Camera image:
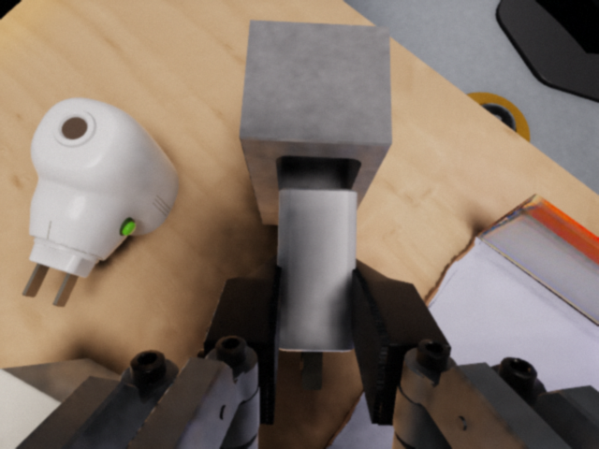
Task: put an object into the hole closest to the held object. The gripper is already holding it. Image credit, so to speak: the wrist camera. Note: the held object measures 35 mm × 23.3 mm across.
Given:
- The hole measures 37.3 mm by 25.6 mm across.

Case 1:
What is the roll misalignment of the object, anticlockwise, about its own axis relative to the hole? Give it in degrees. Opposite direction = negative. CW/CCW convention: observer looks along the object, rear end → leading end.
-1
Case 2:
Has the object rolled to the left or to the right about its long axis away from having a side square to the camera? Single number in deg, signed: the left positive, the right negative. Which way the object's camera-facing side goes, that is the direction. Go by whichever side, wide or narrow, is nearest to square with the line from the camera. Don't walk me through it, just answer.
-4
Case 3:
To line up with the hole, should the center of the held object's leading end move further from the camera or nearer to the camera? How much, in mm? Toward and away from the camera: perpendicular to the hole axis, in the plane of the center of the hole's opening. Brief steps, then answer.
Leading end at x=315, y=194, hole at x=315, y=181
Gap along the axis ≈ 4.2 mm
Pushed straight in, it lands at x=315, y=182
Its miss has a component of 1.1 px further from the camera
Scale that way ≈ 1.12 px/mm
Offset = 1.1 / 1.12 = 1.0 mm
Answer: 1.0 mm nearer
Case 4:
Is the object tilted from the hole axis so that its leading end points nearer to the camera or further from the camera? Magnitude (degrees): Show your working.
If it were straight, the object would be seen about 70° from end-on
It's seen about 83° from end-on
Its rear end leans 83 - 70 = 13° further from the camera, so its leading end points nearer to the camera
Answer: 13° nearer
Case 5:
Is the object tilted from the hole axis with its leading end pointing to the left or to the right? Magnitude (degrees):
1° left
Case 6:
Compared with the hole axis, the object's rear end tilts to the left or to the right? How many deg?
1° right
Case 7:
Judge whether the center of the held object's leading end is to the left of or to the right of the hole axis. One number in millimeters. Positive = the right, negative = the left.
-0.1
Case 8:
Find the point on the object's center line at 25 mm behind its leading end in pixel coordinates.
x=313, y=269
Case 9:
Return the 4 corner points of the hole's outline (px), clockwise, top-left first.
x=275, y=155, x=363, y=159, x=346, y=201, x=279, y=198
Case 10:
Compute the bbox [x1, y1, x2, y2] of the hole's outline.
[275, 155, 363, 201]
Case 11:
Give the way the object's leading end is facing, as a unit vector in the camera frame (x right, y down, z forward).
[0.02, -1.00, 0.04]
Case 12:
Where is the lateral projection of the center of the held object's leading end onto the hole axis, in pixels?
x=315, y=193
